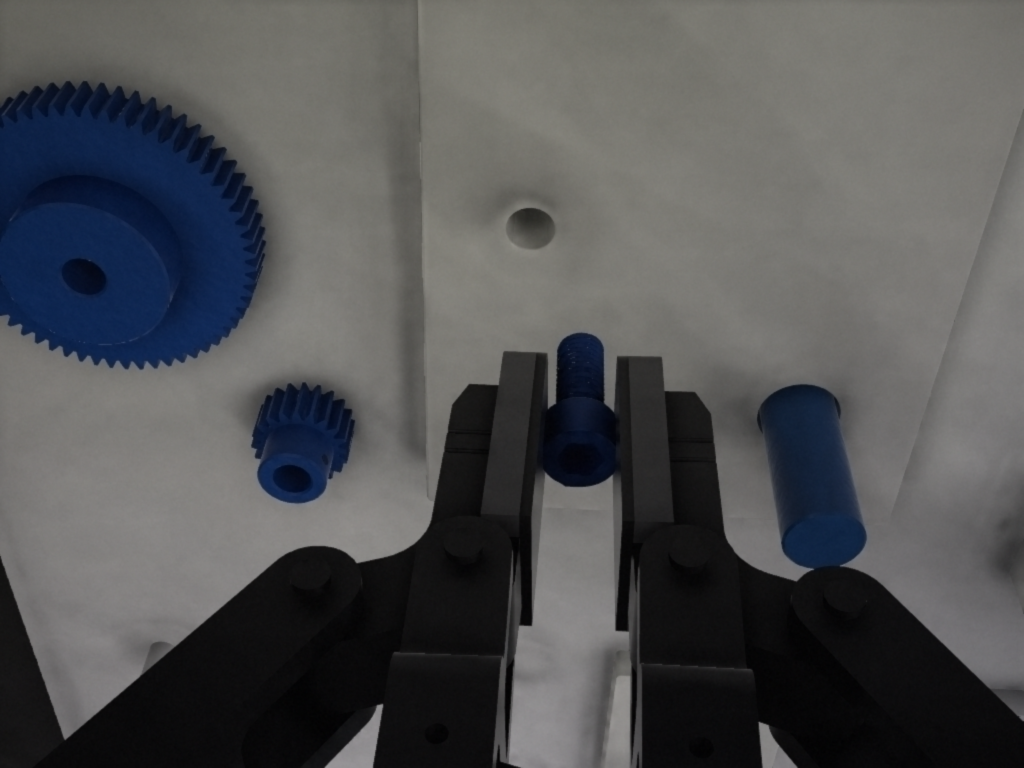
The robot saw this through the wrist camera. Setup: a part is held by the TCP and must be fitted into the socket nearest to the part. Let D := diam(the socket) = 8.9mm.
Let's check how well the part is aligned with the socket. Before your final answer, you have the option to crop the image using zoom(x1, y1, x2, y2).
zoom(370, 130, 800, 560)
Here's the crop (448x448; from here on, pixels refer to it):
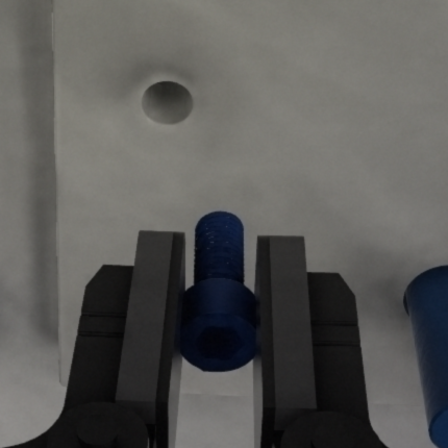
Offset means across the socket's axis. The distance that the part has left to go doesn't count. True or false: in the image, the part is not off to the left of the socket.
True
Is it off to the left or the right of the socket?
right
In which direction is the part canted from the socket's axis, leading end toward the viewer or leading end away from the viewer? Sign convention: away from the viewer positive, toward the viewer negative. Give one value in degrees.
-1
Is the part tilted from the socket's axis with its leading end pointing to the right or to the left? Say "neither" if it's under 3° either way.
neither
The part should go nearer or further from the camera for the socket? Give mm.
Nearer, 2.2 mm.
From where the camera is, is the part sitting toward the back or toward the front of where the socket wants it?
back
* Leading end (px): [219, 229]
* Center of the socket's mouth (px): [167, 104]
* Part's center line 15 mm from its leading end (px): [218, 291]
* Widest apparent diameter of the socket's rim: 50 px
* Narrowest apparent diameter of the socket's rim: 42 px
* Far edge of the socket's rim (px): [166, 125]
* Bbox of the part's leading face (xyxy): [194, 209, 243, 248]
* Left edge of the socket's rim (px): [141, 103]
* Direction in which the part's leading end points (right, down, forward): [0.05, -0.65, 0.76]
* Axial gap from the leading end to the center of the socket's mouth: 33.0 mm
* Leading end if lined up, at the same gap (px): [159, 216]
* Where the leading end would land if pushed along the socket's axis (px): [219, 116]
